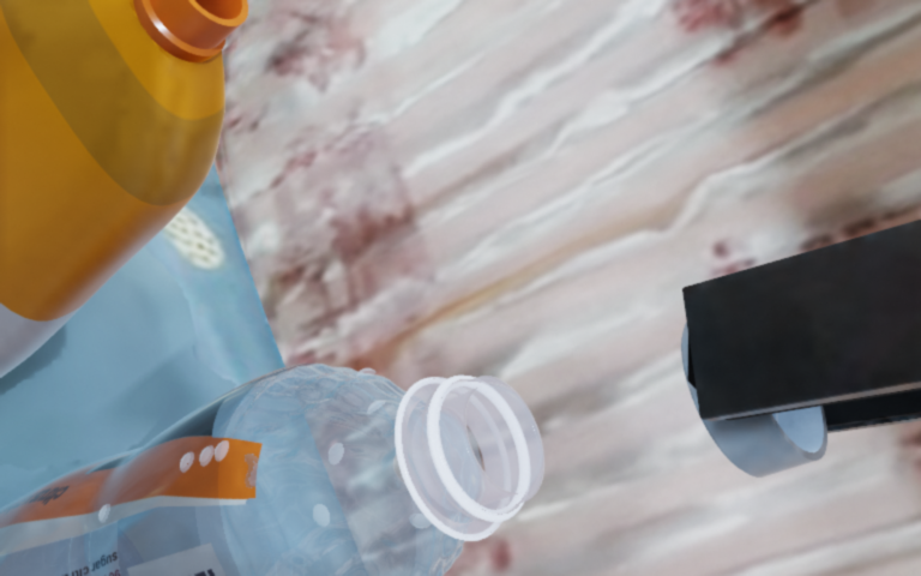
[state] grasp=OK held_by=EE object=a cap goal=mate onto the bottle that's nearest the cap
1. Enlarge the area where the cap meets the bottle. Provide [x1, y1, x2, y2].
[361, 16, 921, 576]
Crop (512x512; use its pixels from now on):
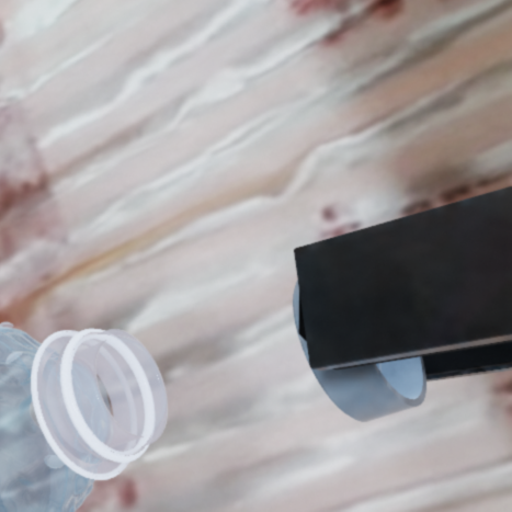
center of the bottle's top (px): (130, 385)
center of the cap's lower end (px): (333, 346)
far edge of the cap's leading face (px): (359, 334)
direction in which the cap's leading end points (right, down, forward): [-0.73, 0.40, 0.55]
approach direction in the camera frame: [-0.74, 0.39, 0.55]
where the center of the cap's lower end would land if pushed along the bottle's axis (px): (146, 414)
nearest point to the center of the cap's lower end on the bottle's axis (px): (315, 312)
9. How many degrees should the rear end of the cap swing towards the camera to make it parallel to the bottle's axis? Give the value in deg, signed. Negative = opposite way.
-1
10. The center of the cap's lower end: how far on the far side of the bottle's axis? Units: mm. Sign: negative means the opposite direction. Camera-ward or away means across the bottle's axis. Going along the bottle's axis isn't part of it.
2.0
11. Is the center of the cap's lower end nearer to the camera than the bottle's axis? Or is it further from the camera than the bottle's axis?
further
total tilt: 1°
